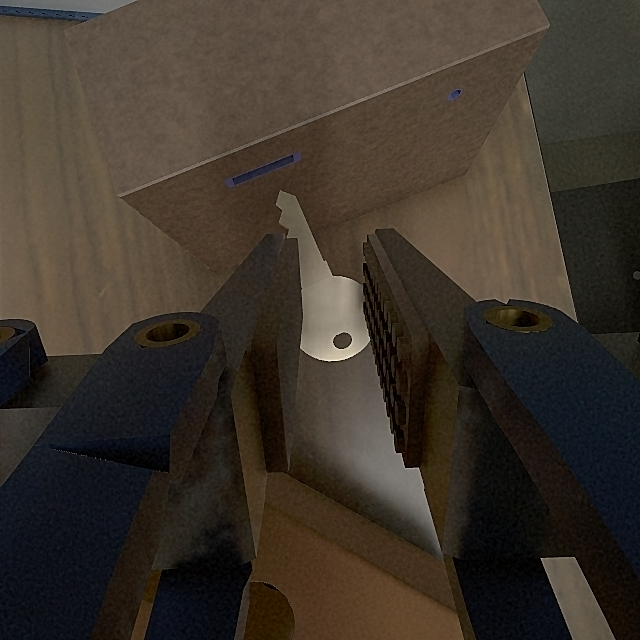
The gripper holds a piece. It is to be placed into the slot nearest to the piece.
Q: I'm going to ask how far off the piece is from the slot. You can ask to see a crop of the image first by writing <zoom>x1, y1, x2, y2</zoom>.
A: <zoom>140, 130, 410, 400</zoom>
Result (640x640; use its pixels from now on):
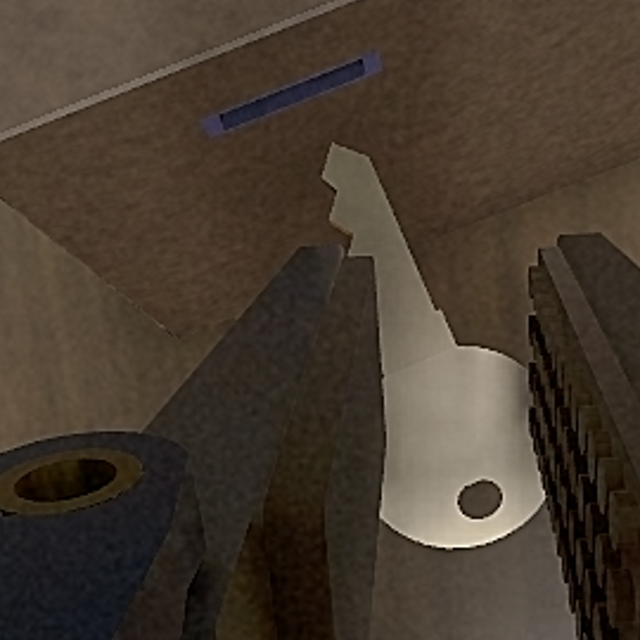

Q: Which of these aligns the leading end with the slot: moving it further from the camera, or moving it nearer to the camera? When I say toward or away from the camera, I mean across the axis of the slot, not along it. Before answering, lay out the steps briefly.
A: Leading end at [334, 145], slot at [292, 95]
Gap along the axis ≈ 5.6 mm
Pushed straight in, it lands at [316, 99]
Its miss has a component of 13.4 px further from the camera
Scale that way ≈ 4.87 px/mm
Offset = 13.4 / 4.87 = 2.8 mm
Answer: nearer

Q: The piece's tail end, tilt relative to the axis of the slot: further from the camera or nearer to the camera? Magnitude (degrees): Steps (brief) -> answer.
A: If it were straight, the piece would be seen about 64° from end-on
It's seen about 69° from end-on
Its tail end leans 69 - 64 = 5° further from the camera, so its leading end points nearer to the camera
Answer: 5 degrees further

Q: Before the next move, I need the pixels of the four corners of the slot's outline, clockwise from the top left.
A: [216, 116], [362, 58], [366, 74], [224, 130]

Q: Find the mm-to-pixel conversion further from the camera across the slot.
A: 5.0

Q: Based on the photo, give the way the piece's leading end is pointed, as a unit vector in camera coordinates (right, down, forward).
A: [-0.37, -0.93, 0.06]

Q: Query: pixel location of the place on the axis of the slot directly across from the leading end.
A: [310, 141]

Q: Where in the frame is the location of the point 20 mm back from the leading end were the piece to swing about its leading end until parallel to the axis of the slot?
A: [400, 313]

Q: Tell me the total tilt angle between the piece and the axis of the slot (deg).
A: 6
